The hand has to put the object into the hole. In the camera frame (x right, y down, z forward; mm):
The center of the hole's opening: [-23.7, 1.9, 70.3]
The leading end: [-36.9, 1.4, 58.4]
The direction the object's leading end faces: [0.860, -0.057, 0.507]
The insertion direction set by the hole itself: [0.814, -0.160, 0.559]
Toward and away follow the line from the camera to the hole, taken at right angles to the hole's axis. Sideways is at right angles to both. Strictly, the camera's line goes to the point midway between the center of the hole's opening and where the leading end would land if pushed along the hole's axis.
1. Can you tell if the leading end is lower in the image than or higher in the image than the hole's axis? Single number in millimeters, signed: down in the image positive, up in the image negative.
-3
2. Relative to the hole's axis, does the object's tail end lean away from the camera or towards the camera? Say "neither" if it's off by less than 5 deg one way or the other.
neither
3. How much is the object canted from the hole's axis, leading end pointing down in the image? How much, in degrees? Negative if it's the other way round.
6
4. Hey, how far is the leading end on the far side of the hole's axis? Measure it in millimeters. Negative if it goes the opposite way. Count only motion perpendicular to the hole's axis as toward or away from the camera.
-2
